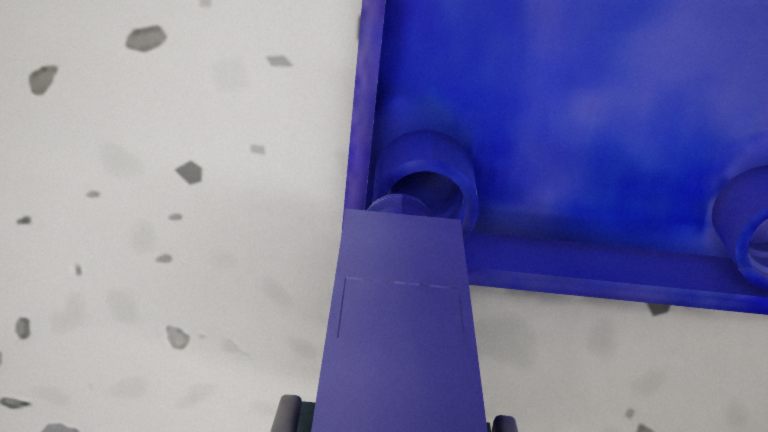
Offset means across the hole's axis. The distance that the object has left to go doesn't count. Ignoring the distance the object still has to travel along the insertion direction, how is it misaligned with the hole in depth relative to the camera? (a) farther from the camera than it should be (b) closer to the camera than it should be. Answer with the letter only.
b

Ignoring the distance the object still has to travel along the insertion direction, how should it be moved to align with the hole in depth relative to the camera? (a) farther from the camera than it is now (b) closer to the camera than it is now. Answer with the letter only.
a

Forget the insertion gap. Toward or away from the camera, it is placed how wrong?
Too much toward the camera

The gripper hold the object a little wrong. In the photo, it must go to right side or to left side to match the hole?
Right side

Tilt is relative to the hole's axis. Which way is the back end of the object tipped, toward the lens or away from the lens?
Toward the lens

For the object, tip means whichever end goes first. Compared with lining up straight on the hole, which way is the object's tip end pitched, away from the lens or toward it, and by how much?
Away from the lens, 2°

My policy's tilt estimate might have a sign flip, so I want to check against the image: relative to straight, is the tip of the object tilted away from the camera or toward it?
The tip is tilted away from the camera.
